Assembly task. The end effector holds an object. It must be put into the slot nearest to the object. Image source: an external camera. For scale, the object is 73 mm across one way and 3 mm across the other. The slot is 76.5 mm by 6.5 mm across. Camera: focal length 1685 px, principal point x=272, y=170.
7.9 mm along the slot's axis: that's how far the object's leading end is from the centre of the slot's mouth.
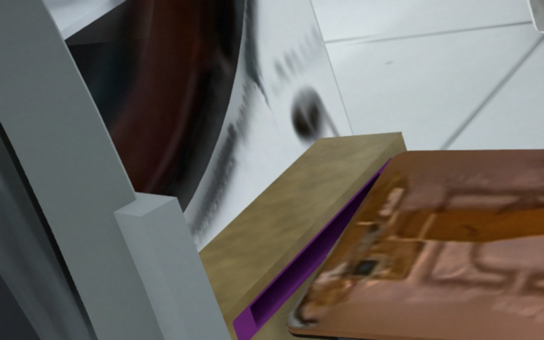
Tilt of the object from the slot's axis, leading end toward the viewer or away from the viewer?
away
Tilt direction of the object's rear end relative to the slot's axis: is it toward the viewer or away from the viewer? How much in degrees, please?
2° toward
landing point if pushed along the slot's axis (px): x=317, y=239
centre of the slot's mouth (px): x=321, y=245
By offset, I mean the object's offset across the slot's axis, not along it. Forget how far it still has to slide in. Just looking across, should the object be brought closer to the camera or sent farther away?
farther away
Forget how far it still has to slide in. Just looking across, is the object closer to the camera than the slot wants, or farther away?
closer
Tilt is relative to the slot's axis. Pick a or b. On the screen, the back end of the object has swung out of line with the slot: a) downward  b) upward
a
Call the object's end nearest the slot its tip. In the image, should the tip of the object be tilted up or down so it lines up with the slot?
down
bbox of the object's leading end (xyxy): [281, 154, 396, 330]
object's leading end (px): x=341, y=238
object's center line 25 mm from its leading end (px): x=419, y=240
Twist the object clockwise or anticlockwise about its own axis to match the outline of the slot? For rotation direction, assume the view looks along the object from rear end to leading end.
clockwise
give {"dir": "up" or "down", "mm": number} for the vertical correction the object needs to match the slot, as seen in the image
{"dir": "down", "mm": 2}
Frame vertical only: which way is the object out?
Toward the top
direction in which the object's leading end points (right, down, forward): [-0.80, 0.00, 0.61]
